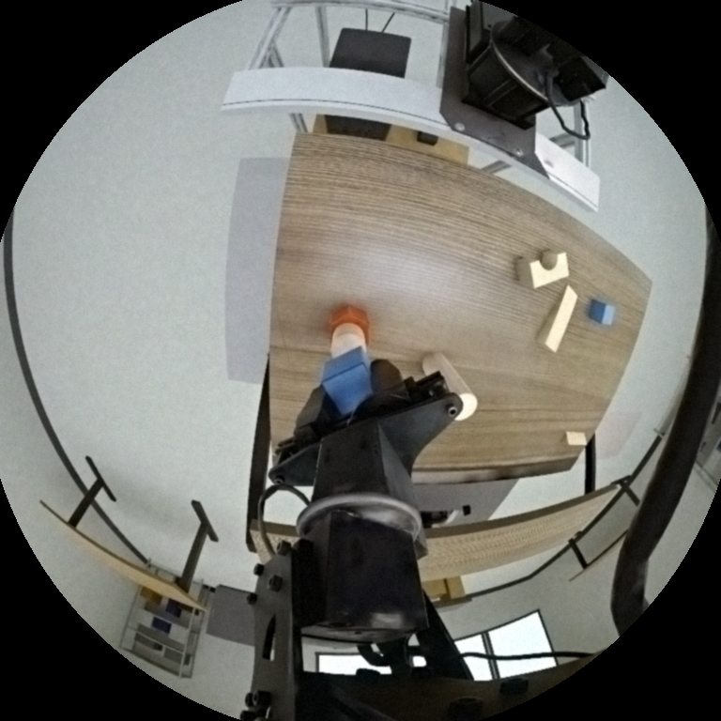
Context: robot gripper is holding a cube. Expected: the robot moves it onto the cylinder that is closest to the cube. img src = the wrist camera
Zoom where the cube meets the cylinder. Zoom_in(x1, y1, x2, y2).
zoom_in(290, 310, 390, 410)
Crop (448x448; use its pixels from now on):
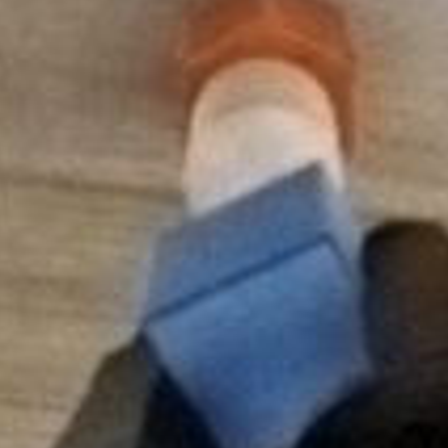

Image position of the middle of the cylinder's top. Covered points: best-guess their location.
(263, 181)

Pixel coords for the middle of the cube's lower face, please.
(275, 269)

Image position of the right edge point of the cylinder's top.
(344, 179)

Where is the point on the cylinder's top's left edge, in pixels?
(182, 184)

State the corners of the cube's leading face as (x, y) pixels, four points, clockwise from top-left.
(150, 237), (320, 154), (398, 299), (234, 373)

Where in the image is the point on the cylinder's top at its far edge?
(265, 254)

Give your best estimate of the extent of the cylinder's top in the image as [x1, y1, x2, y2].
[184, 106, 342, 253]

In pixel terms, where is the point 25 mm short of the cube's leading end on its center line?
(279, 346)

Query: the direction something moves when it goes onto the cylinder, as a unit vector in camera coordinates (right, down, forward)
[-0.05, -0.41, 0.91]

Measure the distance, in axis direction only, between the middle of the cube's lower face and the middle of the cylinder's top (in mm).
30.3 mm

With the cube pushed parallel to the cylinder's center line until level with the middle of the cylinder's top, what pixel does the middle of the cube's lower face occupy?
(272, 195)

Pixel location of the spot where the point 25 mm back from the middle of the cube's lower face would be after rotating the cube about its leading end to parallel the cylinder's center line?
(279, 348)

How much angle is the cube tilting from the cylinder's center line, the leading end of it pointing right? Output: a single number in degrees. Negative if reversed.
0

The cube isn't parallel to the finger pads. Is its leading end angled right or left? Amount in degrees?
0°

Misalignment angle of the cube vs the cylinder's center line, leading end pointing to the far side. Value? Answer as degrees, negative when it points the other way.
1
